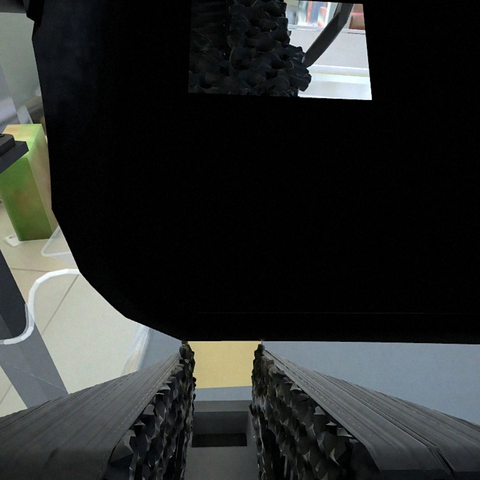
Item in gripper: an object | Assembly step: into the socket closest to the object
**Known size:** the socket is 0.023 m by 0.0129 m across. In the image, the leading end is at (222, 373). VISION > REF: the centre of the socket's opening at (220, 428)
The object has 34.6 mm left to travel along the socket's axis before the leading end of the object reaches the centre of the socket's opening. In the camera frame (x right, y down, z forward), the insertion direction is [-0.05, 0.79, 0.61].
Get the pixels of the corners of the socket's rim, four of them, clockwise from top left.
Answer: (190, 412), (249, 410), (251, 446), (188, 447)

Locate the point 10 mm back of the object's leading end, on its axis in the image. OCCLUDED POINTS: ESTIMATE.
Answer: (222, 352)

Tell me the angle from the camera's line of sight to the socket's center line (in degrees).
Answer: 24.1

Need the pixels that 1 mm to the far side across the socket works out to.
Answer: 2.7

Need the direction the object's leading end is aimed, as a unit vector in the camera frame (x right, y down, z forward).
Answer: [-0.05, 0.86, 0.51]

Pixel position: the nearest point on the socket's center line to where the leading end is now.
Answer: (222, 378)

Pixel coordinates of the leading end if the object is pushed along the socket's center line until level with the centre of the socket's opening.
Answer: (220, 424)

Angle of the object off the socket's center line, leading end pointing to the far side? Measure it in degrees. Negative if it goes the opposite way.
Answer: -7.0

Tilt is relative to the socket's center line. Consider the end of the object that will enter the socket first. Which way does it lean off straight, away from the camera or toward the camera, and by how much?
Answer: Toward the camera, 7.0°

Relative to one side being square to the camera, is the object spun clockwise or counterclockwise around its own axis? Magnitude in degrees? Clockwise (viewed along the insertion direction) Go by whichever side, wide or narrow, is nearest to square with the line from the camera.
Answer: 4.5° counterclockwise

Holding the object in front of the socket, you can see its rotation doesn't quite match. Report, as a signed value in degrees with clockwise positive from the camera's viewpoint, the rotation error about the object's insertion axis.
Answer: -2.5 degrees

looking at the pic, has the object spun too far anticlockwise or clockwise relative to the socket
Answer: anticlockwise

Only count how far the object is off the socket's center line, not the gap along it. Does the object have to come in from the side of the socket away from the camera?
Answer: Yes

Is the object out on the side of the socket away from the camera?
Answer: Yes

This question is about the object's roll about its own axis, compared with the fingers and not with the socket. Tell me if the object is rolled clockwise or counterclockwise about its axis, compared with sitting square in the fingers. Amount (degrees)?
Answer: 3.1° counterclockwise

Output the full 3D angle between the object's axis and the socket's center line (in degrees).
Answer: 7.0
